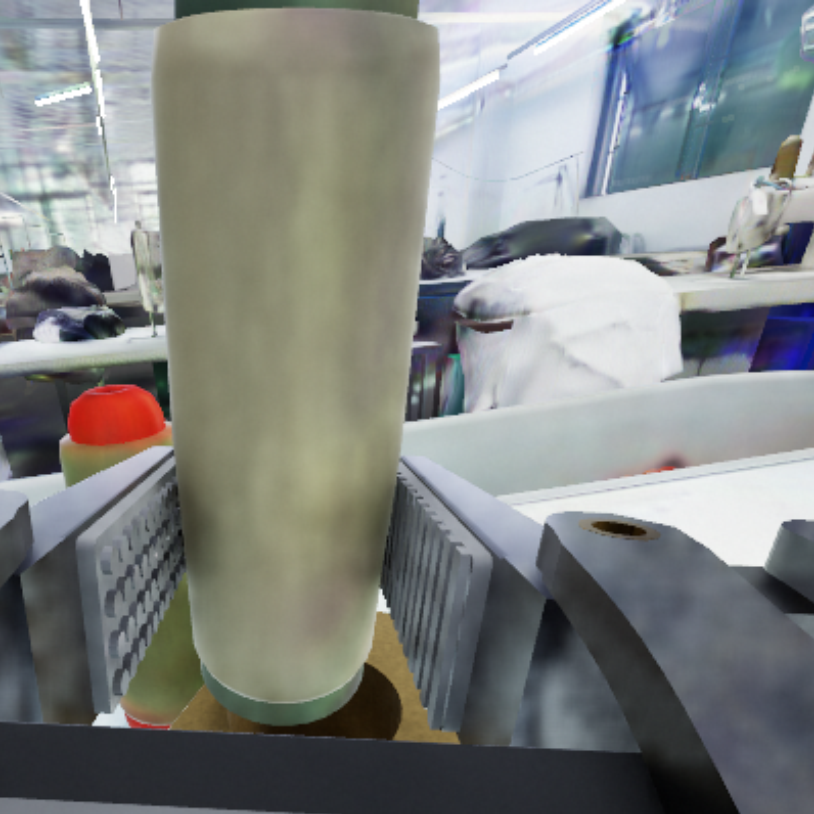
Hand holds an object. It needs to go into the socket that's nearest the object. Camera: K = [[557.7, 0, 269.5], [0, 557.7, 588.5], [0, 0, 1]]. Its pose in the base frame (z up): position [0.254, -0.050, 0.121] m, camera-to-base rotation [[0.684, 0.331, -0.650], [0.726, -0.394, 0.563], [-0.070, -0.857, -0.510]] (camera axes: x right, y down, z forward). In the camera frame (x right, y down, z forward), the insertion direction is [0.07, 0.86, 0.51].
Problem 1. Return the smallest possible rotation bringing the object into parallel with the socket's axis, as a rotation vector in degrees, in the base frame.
[-4, -10, 0]
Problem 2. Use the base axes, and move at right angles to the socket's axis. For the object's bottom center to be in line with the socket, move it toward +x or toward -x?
+x
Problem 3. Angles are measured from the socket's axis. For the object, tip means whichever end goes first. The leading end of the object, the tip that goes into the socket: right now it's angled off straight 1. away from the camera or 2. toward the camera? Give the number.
1
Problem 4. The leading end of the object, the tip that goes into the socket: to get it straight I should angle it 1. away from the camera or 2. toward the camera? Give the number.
2
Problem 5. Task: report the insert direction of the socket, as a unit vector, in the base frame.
[0.00, 0.00, -1.00]
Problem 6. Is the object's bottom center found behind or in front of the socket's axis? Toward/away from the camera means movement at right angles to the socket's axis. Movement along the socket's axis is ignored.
Behind
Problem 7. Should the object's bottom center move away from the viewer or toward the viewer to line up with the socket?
Toward
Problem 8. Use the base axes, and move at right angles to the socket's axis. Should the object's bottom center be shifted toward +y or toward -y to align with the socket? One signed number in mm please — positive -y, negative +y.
-2.6
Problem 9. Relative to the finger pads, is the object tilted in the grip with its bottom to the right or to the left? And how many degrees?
0.8 deg right
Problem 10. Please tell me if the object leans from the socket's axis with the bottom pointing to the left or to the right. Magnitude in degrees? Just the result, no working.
4.0 deg left
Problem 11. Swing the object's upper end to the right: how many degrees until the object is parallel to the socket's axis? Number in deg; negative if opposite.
-4.0
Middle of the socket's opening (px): [313, 703]
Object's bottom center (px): [281, 658]
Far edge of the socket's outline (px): [308, 651]
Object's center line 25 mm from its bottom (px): [283, 573]
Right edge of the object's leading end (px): [362, 657]
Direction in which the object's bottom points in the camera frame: [0.00, 0.76, 0.65]
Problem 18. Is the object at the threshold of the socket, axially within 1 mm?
No
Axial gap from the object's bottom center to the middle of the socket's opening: 11.4 mm
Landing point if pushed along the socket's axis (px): [284, 695]
